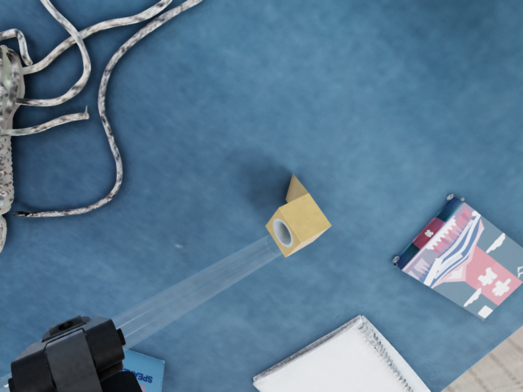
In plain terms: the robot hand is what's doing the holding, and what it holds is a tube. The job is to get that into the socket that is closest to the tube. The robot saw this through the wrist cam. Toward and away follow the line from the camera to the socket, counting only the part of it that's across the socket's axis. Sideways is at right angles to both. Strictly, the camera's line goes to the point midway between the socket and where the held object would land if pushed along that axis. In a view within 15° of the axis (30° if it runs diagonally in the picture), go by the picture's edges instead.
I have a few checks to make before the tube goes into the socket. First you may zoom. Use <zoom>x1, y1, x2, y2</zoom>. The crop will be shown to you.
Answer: <zoom>160, 190, 300, 330</zoom>
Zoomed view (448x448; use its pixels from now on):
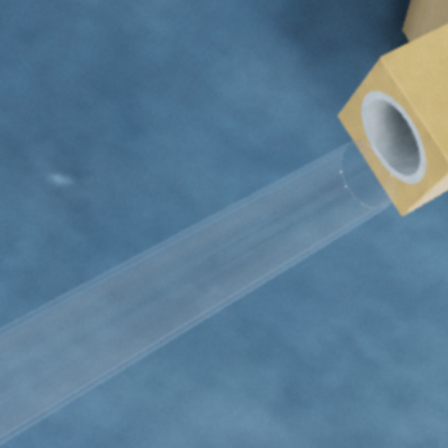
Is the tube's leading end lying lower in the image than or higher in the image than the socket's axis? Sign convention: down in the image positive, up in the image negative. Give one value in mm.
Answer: 5.3
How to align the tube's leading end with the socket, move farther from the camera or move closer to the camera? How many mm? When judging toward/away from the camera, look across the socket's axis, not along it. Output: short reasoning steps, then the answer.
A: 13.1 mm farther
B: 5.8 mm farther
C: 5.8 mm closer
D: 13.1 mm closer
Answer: Leading end at (367, 175), socket at (392, 137)
Gap along the axis ≈ 4.7 mm
Pushed straight in, it lands at (381, 167)
Its miss has a component of 23.9 px farther from the camera
Scale that way ≈ 1.82 px/mm
Offset = 23.9 / 1.82 = 13.1 mm
Final answer: D
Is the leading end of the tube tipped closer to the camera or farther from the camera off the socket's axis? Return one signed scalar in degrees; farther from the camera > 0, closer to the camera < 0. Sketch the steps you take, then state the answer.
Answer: If it were straight, the tube would be seen about 64° from end-on
It's seen about 50° from end-on
Its back end leans 64 - 50 = 14° closer to the camera, so its leading end points farther from the camera
Final answer: 14
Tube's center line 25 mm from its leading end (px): (298, 214)
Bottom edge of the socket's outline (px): (413, 174)
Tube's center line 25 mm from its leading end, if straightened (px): (287, 218)
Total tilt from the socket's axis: 14°
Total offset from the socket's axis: 14.2 mm
